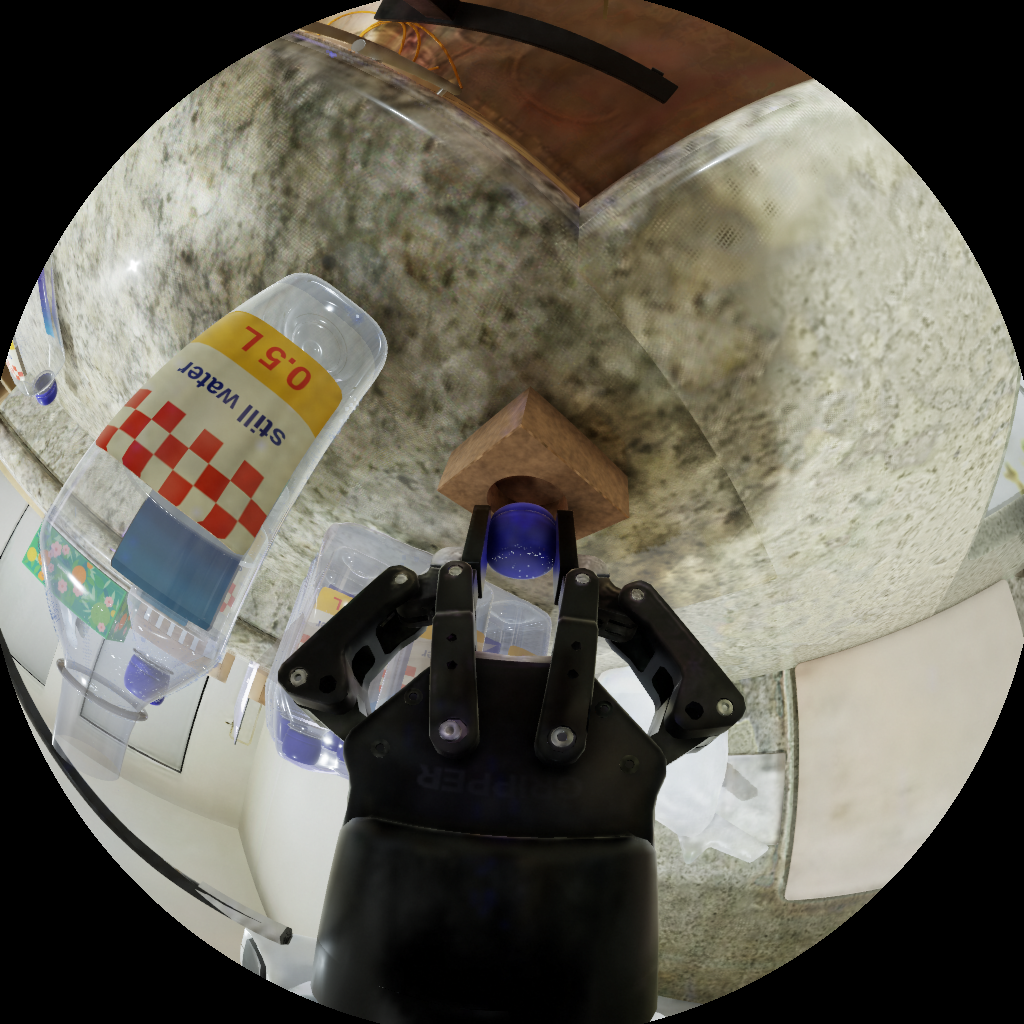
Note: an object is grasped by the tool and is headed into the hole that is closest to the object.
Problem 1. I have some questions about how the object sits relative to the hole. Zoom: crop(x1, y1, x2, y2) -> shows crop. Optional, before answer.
crop(460, 440, 610, 590)
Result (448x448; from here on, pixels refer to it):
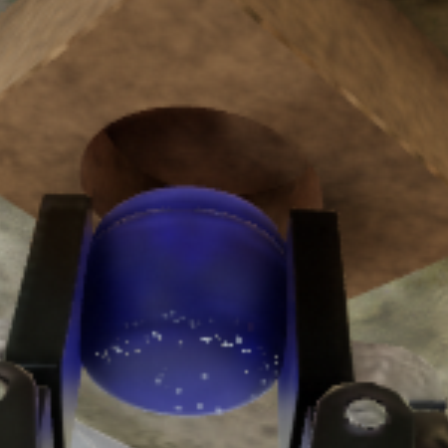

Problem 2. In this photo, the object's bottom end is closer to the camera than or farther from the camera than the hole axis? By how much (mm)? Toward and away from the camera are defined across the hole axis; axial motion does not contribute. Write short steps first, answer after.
Leading end at (188, 243), hole at (200, 192)
Gap along the axis ≈ 4.8 mm
Pushed straight in, it lands at (193, 218)
Its miss has a component of 27.5 px farther from the camera
Scale that way ≈ 4.07 px/mm
Offset = 27.5 / 4.07 = 6.8 mm
=> 6.8 mm farther

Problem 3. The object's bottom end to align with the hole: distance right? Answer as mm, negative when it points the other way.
+0.3

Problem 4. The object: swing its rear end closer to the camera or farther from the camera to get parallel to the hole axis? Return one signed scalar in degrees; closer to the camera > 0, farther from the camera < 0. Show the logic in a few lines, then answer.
Leading end at (188, 243)
20 mm back along its center line: (181, 357)
If it were straight, that would be at (167, 357)
The difference has a component of 1.6 px closer to the camera
At about 3.54 px/mm, that's 1.6 / 3.54 = 0.5 mm
Its rear end leans asin(0.5 / 20) = 1° that way, so its leading end points farther from the camera
=> -1

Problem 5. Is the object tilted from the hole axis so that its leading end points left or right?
Left

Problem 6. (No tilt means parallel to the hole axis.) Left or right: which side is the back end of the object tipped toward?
Right
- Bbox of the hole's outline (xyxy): [79, 106, 323, 263]
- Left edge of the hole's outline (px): (79, 170)
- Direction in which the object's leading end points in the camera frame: [0.07, -0.78, 0.62]
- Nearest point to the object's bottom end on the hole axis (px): (195, 217)
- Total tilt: 5°
